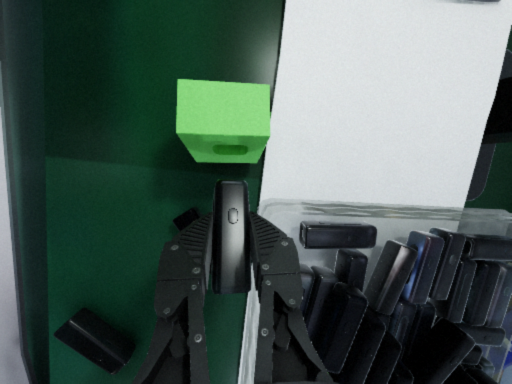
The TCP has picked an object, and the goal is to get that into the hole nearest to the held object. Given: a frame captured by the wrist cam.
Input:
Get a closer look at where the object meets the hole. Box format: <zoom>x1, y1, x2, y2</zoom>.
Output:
<zoom>120, 100, 320, 300</zoom>
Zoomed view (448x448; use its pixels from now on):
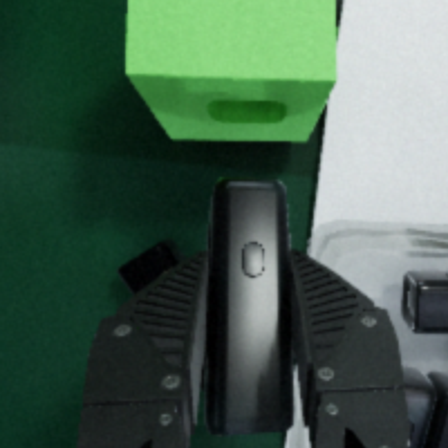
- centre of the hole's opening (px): (247,112)
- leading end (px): (247,188)
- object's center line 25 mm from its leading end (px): (247,242)
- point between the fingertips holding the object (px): (249,278)
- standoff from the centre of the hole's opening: 34.2 mm
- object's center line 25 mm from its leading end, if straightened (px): (247,244)
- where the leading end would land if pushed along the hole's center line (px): (247,112)
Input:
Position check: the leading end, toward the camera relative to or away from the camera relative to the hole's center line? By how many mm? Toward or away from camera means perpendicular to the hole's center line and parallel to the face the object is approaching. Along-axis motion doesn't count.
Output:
Unclear from this view: probably between 8.0 mm toward and 7.0 mm away. I'd look again from closer, or from another side.
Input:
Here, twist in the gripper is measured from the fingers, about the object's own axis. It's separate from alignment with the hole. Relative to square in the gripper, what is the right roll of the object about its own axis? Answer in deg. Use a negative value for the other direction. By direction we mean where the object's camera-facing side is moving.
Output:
+7
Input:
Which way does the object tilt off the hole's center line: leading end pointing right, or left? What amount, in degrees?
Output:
0 degrees
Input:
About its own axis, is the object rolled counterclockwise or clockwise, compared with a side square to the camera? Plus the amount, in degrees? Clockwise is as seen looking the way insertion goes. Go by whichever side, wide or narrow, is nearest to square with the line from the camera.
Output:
7 degrees clockwise
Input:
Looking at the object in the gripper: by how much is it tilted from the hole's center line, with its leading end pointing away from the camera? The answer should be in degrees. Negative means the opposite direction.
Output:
+15
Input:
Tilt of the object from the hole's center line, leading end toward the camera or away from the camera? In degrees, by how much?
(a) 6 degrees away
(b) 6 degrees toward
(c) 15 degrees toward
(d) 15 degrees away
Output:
d
